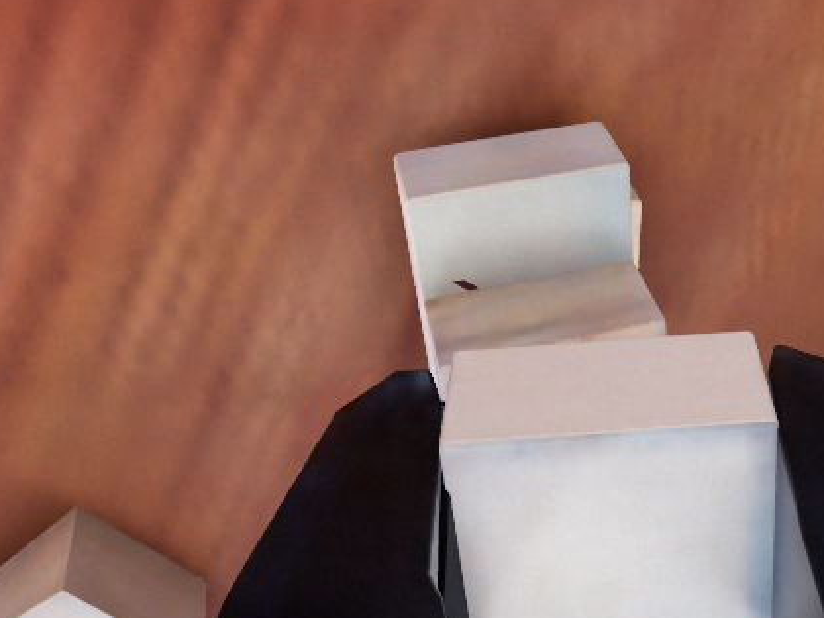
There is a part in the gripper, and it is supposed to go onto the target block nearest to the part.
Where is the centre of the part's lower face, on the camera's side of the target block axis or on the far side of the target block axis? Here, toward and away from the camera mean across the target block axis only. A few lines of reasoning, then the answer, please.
Leading end at (610, 452), target block at (563, 426)
Gap along the axis ≈ 27.1 mm
Pushed straight on, it lands at (554, 314)
Its miss has a component of 107.5 px towards the camera
Scale that way ≈ 5.91 px/mm
Offset = 107.5 / 5.91 = 18.2 mm
So: camera's side
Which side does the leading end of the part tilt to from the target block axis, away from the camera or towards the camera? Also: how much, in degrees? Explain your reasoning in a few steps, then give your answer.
Leading end at (610, 452)
10 mm back along its center line: (615, 516)
If it were straight, that would be at (637, 517)
The difference has a component of 7.1 px towards the camera
At about 6.96 px/mm, that's 7.1 / 6.96 = 1.0 mm
Its back end leans asin(1.0 / 10) = 6° that way, so its leading end points away from the camera
So: 6° away
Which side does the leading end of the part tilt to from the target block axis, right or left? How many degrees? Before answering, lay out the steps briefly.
Leading end at (610, 452)
10 mm back along its center line: (615, 516)
If it were straight, that would be at (637, 517)
The difference has a component of 20.4 px left
At about 10.01 px/mm, that's 20.4 / 10.01 = 2.0 mm
Its back end leans asin(2.0 / 10) = 12° that way, so its leading end points right
So: 12° right
